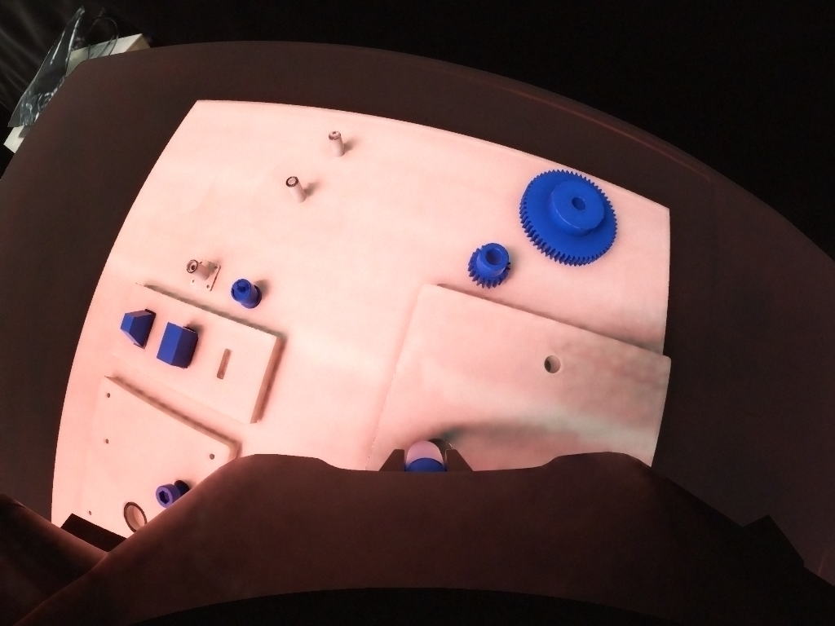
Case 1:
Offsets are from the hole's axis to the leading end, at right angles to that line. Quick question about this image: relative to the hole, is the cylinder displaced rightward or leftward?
It's displaced leftward.
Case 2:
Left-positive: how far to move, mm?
-5.8 mm
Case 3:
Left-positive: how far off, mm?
5.8 mm
